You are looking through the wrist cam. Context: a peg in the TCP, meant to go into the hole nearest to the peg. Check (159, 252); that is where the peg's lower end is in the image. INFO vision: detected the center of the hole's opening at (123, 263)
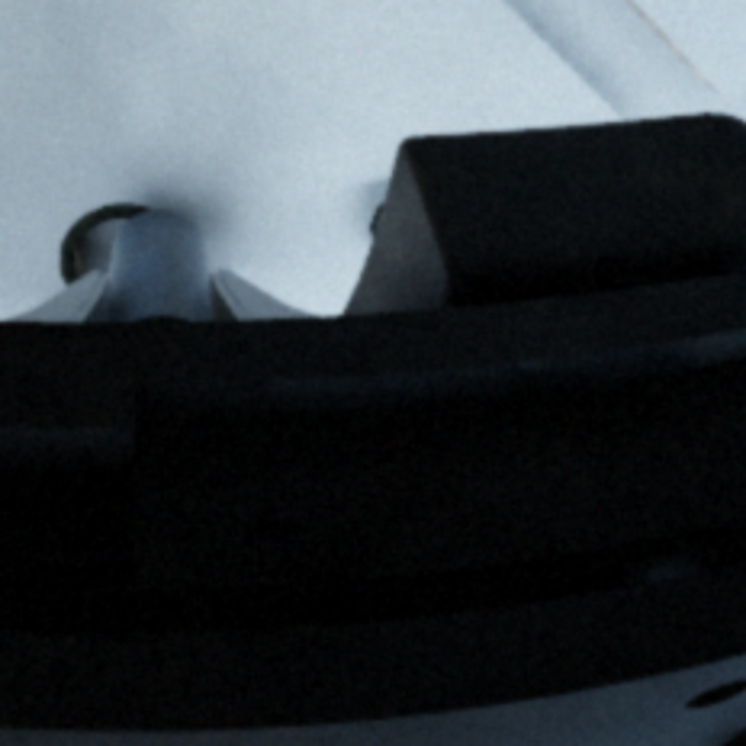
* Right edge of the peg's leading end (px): (207, 254)
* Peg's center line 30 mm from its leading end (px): (160, 318)
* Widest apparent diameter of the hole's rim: 99 px
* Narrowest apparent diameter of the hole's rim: 87 px
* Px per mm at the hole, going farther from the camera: 5.2
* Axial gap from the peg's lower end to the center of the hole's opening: 4 mm
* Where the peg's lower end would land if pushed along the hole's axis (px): (159, 243)
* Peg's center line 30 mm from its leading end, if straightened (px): (159, 336)

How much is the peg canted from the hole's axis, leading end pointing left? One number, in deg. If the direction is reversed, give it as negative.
+0.1

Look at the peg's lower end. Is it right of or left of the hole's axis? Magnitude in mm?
Right, 6 mm

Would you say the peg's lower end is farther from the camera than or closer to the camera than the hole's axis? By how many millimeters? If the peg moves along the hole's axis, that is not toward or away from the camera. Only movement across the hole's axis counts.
Closer, 4 mm

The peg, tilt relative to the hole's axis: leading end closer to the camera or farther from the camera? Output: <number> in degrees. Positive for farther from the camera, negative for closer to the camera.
+5.8

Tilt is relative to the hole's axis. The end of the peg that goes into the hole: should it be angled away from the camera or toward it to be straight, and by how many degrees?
Toward the camera, 5.8°
